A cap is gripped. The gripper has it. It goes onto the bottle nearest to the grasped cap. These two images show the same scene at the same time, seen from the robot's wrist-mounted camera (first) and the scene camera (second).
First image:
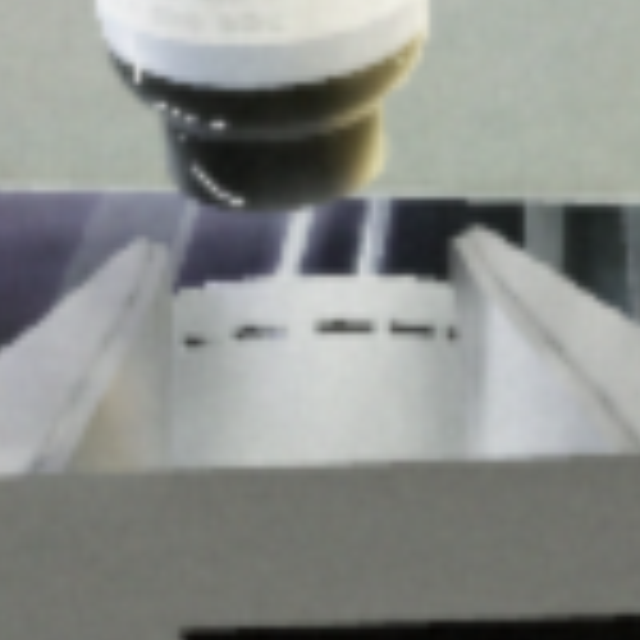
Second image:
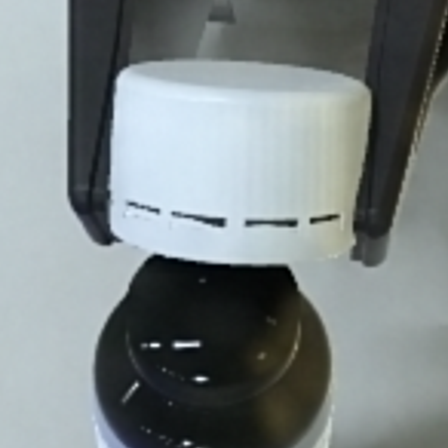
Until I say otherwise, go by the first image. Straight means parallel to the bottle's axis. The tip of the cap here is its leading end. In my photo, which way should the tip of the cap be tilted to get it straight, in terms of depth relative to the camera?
Toward the camera
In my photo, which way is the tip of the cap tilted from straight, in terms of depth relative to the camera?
Away from the camera
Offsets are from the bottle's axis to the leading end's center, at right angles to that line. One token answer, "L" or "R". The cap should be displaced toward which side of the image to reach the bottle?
L
